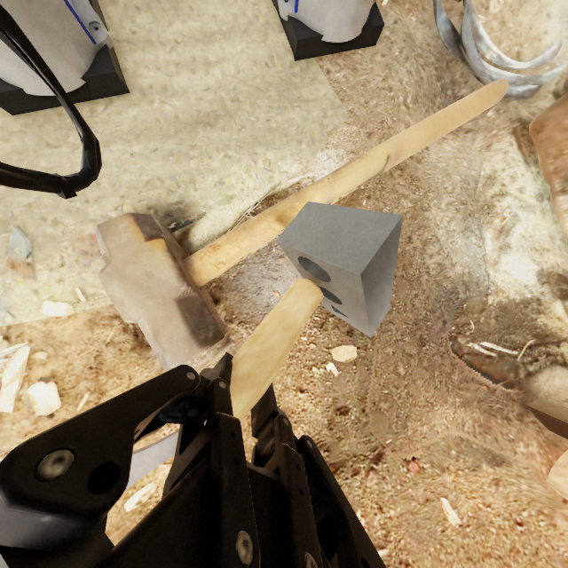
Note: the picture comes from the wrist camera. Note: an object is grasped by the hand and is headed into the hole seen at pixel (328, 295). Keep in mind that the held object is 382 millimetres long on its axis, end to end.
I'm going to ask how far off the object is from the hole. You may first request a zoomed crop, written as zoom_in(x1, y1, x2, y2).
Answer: zoom_in(220, 220, 430, 430)
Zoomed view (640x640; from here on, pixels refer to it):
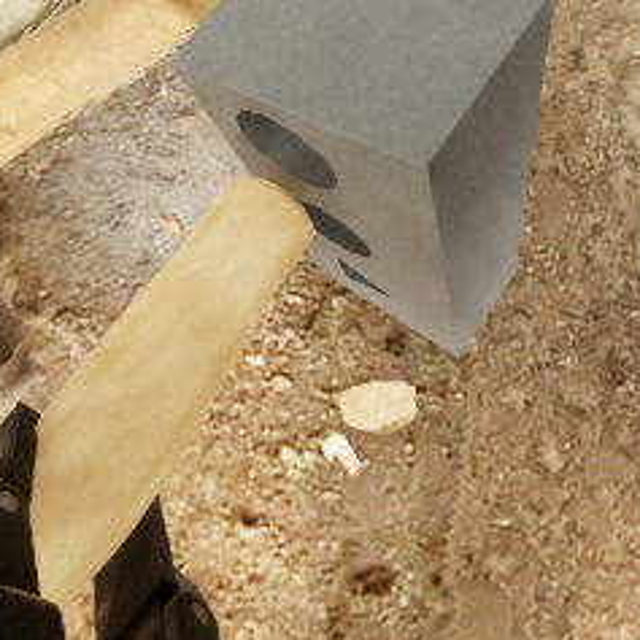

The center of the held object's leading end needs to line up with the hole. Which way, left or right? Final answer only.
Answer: right

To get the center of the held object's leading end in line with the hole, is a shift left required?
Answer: no

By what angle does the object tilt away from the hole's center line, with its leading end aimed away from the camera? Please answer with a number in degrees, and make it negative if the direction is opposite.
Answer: 12

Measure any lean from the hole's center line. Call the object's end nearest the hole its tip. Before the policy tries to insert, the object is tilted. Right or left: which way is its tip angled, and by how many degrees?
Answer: Left, 3 degrees

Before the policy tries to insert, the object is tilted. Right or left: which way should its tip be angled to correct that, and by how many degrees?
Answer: Right, 3 degrees

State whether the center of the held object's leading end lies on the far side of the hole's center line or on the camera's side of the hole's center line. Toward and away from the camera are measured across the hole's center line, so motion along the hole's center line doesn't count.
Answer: camera's side

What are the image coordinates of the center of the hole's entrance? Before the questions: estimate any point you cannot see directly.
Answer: x=329, y=228

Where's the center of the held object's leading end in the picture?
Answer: x=273, y=204

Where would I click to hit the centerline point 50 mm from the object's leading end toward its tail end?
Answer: x=182, y=335

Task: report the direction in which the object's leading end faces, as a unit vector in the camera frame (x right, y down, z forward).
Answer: [0.58, -0.75, 0.32]

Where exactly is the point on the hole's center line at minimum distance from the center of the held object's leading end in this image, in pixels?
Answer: x=313, y=249

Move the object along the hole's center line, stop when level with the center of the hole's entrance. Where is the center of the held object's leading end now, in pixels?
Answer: x=291, y=181

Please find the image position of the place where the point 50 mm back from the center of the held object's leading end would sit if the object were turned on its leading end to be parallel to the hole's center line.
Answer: x=177, y=331
